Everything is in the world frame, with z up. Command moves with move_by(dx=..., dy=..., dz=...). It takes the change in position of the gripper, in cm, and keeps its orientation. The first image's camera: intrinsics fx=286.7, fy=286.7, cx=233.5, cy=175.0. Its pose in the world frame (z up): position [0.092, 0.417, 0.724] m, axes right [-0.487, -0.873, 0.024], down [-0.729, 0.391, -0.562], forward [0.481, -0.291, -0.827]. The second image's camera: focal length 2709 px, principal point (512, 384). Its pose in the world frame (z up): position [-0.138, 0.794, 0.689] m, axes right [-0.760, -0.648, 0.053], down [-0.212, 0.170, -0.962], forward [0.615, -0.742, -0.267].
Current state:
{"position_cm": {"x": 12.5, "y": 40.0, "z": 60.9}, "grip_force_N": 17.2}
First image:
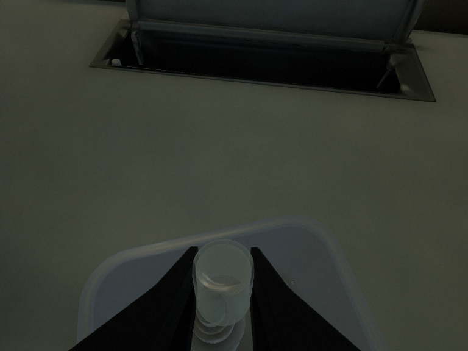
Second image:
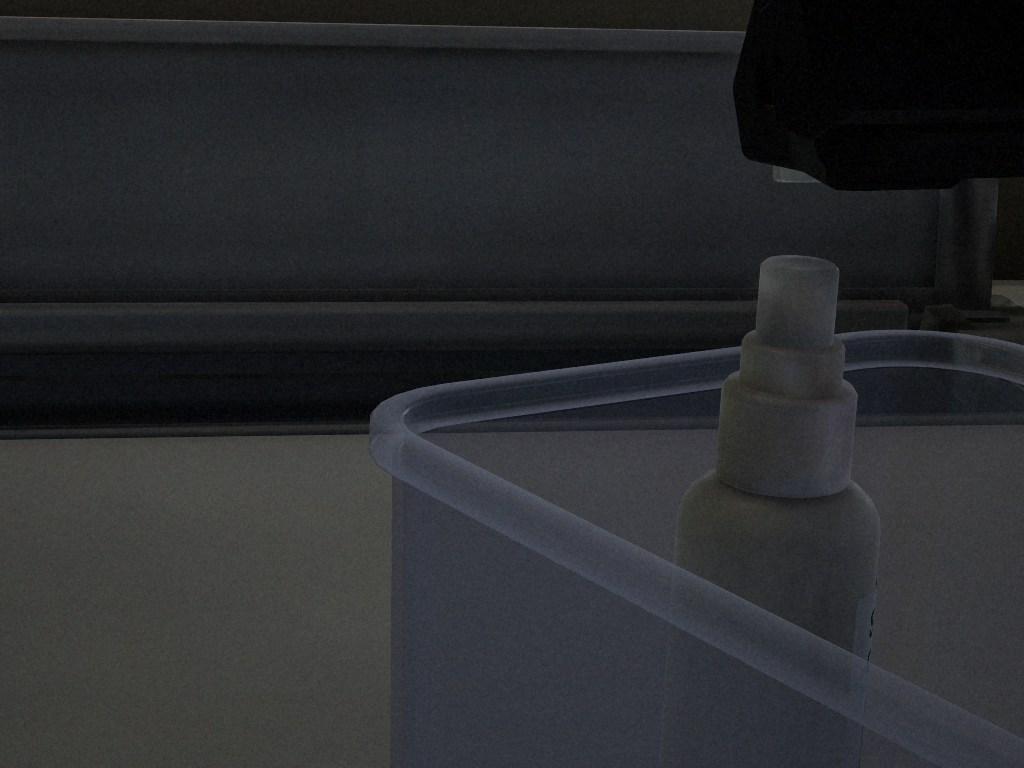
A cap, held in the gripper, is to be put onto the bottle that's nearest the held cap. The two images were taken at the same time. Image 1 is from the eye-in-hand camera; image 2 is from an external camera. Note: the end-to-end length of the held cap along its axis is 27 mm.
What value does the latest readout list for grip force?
17.2 N

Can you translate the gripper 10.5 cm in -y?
move_by(dx=0.0, dy=-10.5, dz=0.0)

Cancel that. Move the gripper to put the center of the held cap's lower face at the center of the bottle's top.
move_by(dx=0.2, dy=0.5, dz=-1.4)
